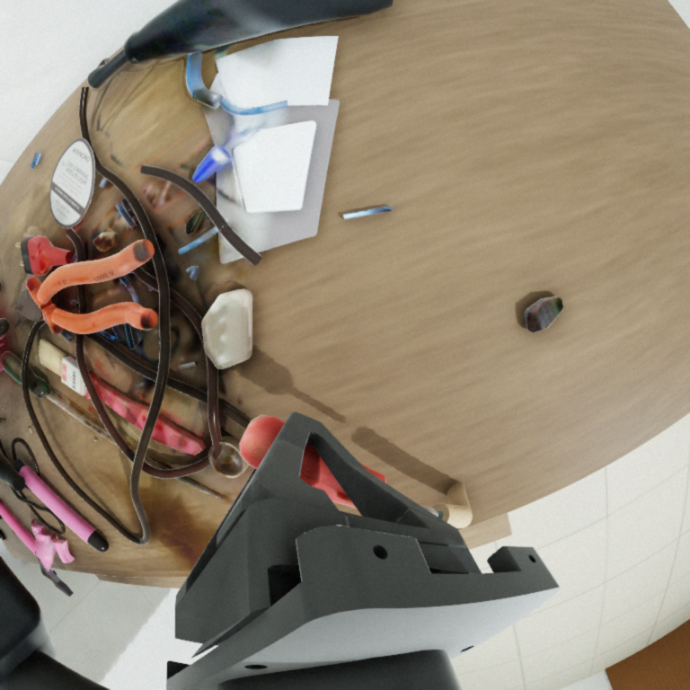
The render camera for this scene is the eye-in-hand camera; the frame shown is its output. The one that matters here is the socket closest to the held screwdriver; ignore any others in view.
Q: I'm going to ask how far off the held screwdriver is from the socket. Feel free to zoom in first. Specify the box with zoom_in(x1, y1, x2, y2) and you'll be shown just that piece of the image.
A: zoom_in(390, 450, 490, 550)
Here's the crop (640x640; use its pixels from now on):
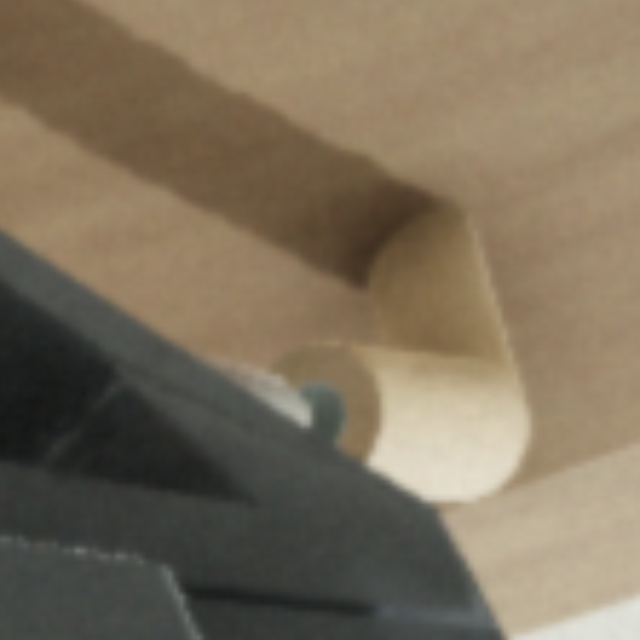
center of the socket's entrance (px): [314, 419]
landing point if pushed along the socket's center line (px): [344, 423]
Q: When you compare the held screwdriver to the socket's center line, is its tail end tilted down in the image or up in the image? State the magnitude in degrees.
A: Hard to tell from this view: somewhere between 41.0 degrees up and 2.0 degrees up. A closer look or another angle would help.
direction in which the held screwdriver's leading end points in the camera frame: [0.86, 0.48, 0.16]
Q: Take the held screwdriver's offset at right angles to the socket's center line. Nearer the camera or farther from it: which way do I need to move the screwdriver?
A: Farther from it.
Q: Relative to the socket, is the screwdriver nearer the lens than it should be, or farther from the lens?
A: Nearer
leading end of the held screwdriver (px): [305, 420]
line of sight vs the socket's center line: 33.0 degrees
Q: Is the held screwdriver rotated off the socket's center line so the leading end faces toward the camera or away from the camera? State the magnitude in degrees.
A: Unclear from this view: probably between 53.0 degrees toward and 14.0 degrees toward. I'd look again from closer, or from another side.
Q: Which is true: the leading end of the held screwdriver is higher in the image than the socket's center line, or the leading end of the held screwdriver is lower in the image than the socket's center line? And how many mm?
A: lower, 0.1 mm
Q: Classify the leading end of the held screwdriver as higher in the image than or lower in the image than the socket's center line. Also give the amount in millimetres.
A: lower, 0.1 mm
